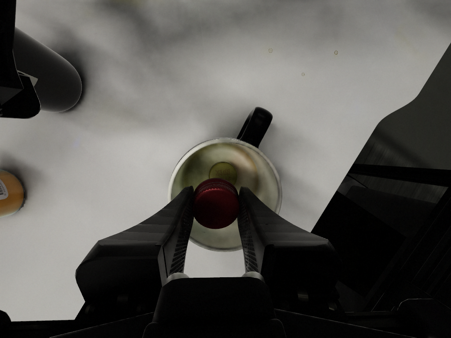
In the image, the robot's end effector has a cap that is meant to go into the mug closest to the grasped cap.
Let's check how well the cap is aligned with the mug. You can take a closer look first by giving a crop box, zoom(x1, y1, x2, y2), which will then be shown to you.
zoom(110, 78, 370, 338)
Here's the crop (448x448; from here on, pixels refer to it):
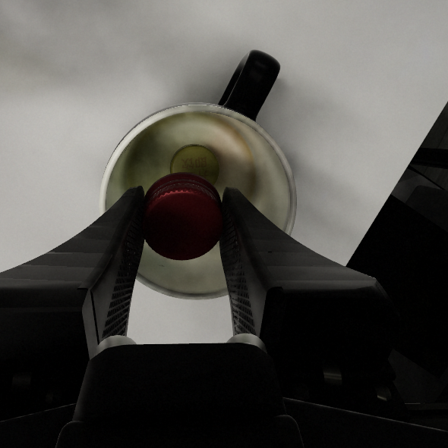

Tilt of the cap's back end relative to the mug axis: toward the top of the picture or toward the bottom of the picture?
Down

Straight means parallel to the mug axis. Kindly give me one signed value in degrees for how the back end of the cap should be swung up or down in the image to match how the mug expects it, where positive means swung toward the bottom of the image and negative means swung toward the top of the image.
-14°

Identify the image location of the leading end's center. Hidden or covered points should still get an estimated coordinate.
(182, 208)

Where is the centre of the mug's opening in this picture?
(199, 205)

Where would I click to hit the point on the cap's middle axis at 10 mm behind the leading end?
(182, 222)

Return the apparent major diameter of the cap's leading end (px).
79 px

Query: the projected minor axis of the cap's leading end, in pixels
70 px

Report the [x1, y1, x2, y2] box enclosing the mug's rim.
[105, 111, 291, 294]

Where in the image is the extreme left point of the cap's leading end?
(142, 209)

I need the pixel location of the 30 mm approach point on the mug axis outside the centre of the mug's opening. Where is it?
(205, 228)

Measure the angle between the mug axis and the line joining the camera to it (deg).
14 degrees

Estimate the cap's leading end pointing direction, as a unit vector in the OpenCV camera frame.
[-0.06, -0.32, 0.95]

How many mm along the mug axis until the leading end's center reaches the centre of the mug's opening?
Hard to tell when looking along the axis: about 0 to 14 mm. A look from the side would help.

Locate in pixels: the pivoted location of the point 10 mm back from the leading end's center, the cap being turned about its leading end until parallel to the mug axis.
(182, 215)

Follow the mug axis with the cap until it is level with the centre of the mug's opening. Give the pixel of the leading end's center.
(182, 205)
